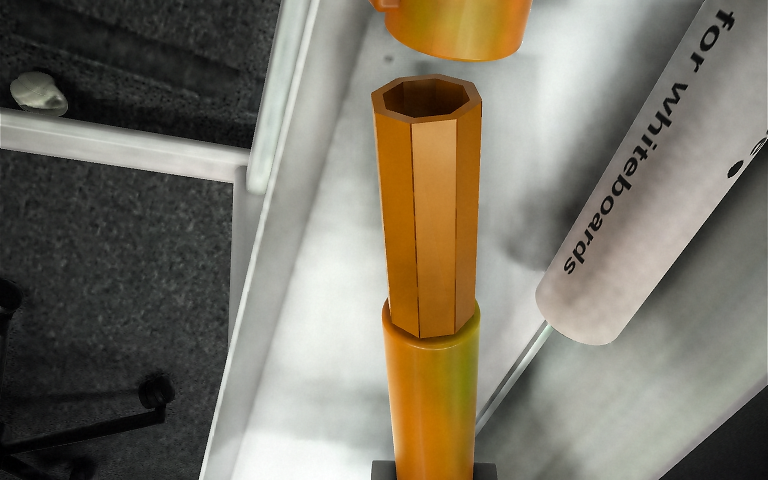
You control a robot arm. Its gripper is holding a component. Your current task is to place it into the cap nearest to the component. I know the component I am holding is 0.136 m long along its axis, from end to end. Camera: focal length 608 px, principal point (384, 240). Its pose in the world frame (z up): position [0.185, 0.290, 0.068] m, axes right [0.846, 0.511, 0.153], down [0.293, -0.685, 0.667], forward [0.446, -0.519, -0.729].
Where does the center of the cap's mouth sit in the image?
(452, 31)

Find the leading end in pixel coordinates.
(425, 97)

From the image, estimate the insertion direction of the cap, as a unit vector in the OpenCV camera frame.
[0.12, -0.74, -0.66]

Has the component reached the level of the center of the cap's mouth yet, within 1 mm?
No

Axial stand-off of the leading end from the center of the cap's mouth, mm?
7.2 mm

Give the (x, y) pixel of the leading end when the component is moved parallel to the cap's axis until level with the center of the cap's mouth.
(435, 40)

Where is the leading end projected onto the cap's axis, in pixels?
(441, 87)

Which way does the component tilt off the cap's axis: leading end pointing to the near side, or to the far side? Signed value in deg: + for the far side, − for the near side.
1

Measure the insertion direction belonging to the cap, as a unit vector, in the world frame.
[-0.41, 0.91, 0.00]

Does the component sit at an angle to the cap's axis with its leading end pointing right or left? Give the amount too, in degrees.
11° left

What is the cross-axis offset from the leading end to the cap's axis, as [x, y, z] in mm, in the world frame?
[2.4, 1.1, -2.7]

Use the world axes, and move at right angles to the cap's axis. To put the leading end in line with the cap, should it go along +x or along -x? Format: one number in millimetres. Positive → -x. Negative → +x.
-2.4

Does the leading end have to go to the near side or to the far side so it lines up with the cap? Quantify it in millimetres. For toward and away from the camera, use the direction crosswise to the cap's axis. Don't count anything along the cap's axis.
3.3 mm to the far side

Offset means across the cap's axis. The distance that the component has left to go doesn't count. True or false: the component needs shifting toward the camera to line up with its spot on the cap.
False
